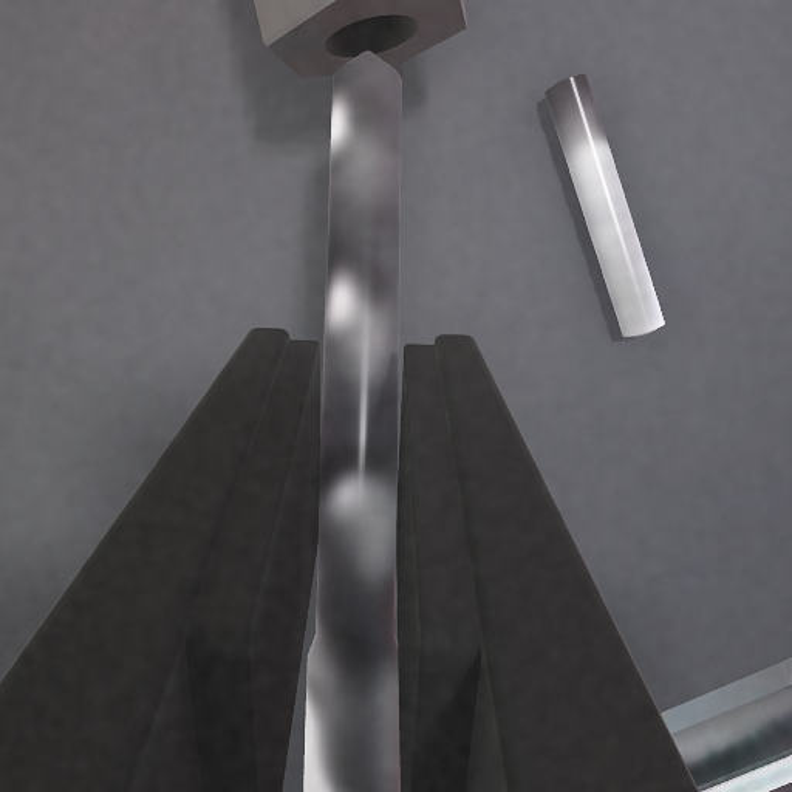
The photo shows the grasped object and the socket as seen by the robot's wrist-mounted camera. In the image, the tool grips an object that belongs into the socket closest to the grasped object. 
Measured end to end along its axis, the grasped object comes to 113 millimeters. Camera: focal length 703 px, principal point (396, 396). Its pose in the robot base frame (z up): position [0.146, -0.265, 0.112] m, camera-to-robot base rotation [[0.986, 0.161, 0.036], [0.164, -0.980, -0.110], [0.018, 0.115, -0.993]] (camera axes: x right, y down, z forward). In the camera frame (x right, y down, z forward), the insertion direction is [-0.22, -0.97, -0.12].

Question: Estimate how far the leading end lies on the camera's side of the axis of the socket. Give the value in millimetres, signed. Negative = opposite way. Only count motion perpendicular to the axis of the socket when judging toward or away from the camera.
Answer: 3.1

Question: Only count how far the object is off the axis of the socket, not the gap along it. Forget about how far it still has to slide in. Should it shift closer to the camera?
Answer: No

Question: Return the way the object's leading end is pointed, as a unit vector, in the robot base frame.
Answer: [-0.14, 0.96, -0.23]

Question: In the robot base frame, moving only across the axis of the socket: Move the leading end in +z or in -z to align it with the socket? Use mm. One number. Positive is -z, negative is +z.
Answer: 3.0

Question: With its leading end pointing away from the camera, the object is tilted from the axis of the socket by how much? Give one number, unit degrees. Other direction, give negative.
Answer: 14

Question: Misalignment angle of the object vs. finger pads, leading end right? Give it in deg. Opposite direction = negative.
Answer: -1

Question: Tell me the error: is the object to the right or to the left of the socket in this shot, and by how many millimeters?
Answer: To the left, 0.8 millimeters

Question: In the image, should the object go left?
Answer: No

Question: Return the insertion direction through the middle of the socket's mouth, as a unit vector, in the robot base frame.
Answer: [-0.37, 0.93, 0.00]

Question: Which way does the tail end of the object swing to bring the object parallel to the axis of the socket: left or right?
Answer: right

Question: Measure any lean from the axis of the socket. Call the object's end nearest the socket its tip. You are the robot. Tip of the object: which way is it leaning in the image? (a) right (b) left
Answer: a
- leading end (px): (367, 53)
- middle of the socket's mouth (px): (371, 37)
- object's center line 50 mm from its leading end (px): (358, 486)
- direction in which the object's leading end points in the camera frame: [0.02, -0.99, 0.11]
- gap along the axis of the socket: 2.8 mm
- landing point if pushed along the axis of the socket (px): (362, 28)
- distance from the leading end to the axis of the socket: 3.2 mm
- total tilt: 19 degrees
